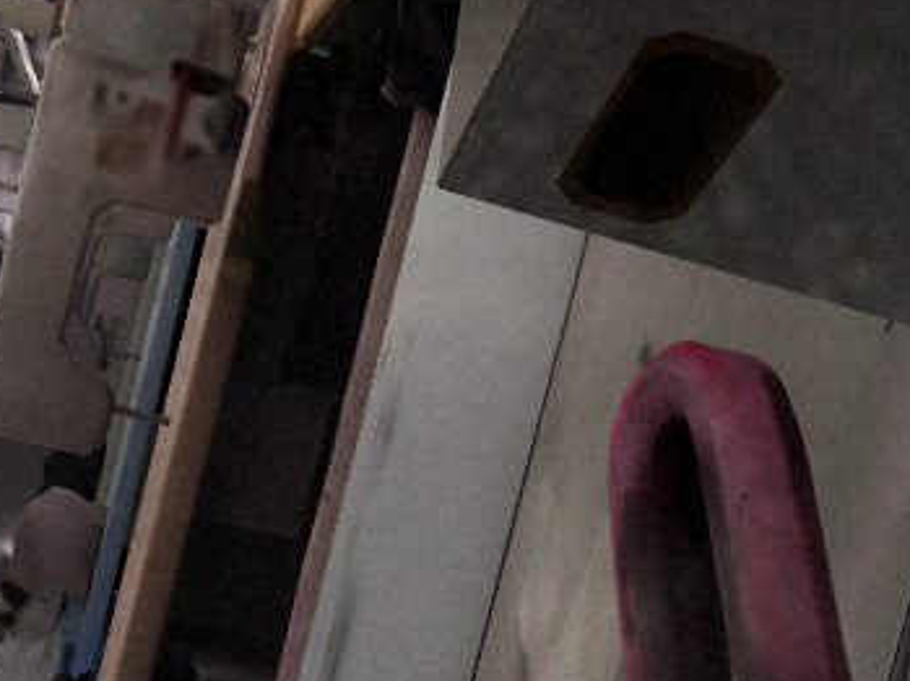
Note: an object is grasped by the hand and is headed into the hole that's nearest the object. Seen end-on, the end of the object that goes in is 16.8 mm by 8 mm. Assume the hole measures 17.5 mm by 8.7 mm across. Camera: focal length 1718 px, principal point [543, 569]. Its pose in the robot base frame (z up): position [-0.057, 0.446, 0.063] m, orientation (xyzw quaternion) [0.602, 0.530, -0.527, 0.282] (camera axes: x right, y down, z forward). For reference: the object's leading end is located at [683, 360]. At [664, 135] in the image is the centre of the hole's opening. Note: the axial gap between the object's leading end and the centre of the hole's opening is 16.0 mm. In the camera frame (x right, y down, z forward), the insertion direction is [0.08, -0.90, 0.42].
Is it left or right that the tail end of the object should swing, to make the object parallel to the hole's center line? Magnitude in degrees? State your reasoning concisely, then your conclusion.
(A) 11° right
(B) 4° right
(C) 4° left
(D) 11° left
Leading end at [683, 360]
20 mm back along its center line: [726, 610]
If it were straight, that would be at [669, 612]
The difference has a component of 57.0 px right
At about 14.84 px/mm, that's 57.0 / 14.84 = 3.8 mm
Its tail end leans asin(3.8 / 20) = 11° that way, so its leading end points left
Final answer: D

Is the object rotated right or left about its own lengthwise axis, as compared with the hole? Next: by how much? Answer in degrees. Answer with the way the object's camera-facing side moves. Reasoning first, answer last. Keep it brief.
Across its leading end, its midline runs from [639, 350] to [726, 370]
Matched to the hole, that would run from [634, 355] to [730, 366]
So it's rolled about 10° right
Final answer: right, 10°

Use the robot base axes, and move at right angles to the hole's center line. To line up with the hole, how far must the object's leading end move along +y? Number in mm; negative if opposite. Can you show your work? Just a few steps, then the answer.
Move right ≈ -2.4 mm, along [-0.04, 0.38, -0.92]
Move to the far side ≈ -5.3 mm, along [0.09, -0.92, -0.38]
y: -2.4 × 0.38 + -5.3 × -0.92 = 4.0 mm
Final answer: 4.0

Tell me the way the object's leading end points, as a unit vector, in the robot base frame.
[-0.97, -0.17, 0.18]

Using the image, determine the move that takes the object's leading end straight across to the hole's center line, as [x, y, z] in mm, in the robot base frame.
[-0.4, 4.0, 4.2]

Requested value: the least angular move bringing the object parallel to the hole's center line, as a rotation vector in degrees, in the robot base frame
[1, -10, -4]

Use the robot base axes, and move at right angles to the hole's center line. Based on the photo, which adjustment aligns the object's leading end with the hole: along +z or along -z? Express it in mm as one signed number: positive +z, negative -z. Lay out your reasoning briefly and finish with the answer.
Move right ≈ -2.4 mm, along [-0.04, 0.38, -0.92]
Move to the far side ≈ -5.3 mm, along [0.09, -0.92, -0.38]
z: -2.4 × -0.92 + -5.3 × -0.38 = 4.2 mm
Final answer: 4.2

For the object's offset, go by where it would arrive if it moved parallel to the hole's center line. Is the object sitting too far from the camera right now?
Yes

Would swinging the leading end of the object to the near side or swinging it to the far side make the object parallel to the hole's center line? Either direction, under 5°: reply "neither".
neither
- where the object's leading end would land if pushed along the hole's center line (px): [693, 182]
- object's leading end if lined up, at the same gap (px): [652, 318]
